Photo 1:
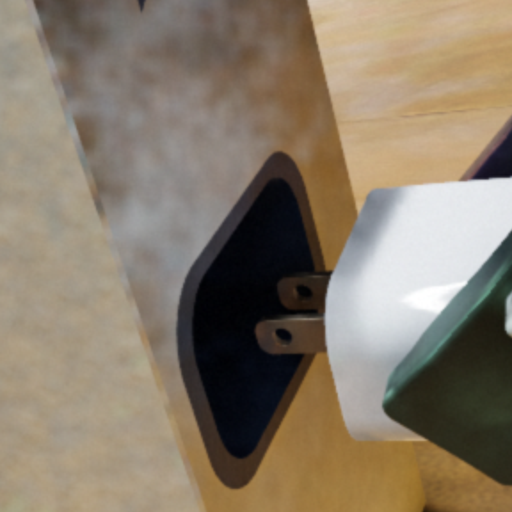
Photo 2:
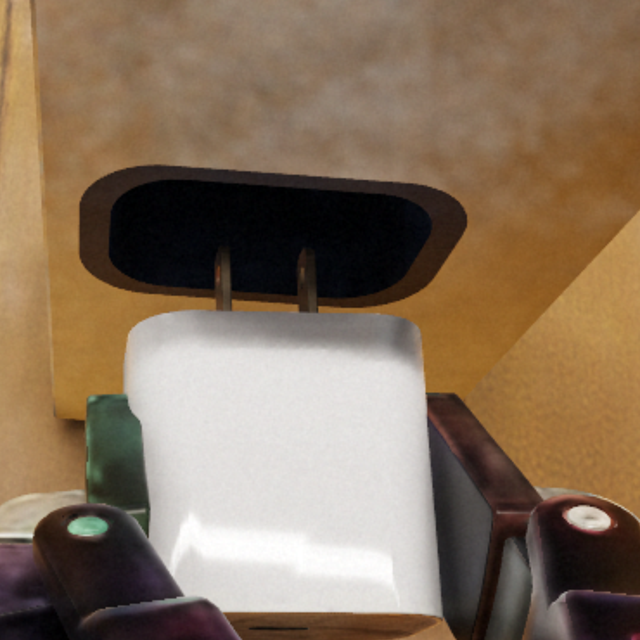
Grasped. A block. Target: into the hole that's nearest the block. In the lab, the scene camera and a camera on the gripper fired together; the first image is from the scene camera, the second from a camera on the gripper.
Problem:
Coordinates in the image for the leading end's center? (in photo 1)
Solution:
(268, 313)
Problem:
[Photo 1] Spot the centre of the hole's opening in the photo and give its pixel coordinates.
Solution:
(262, 311)
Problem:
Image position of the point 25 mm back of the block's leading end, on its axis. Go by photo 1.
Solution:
(424, 306)
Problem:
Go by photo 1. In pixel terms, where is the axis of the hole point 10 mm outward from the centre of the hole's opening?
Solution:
(320, 311)
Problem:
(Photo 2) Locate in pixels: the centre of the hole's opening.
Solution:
(263, 244)
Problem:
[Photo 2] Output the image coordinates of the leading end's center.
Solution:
(263, 251)
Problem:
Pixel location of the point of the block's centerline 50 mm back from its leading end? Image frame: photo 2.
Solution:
(276, 575)
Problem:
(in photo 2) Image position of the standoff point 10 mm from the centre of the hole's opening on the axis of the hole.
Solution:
(261, 304)
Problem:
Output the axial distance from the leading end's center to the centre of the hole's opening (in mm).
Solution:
1 mm
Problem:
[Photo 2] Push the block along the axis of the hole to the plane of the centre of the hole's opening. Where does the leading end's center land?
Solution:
(263, 245)
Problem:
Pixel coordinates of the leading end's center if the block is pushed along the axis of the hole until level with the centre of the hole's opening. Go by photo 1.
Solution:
(262, 313)
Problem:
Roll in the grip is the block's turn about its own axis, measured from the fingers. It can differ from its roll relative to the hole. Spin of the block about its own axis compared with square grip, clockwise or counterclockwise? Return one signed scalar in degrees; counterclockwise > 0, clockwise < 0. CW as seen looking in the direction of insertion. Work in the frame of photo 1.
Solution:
-1
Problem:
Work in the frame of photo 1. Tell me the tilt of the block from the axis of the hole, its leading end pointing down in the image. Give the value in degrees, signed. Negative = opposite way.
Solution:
2
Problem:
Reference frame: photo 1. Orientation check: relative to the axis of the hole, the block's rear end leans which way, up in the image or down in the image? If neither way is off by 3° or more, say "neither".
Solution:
neither
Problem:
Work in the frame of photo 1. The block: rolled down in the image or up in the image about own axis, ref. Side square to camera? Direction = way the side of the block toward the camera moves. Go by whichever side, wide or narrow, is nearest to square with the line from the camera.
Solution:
Down
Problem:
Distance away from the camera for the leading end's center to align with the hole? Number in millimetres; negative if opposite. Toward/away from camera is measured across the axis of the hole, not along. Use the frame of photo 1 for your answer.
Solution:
0
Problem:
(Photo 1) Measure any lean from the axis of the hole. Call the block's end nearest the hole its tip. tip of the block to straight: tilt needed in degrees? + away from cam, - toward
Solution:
+3°
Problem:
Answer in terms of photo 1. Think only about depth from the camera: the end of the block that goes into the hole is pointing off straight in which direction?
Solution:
Toward the camera
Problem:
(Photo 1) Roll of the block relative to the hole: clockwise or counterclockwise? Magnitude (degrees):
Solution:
Clockwise, 1°
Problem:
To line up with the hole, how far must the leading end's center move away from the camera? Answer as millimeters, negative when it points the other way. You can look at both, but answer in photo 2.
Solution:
0
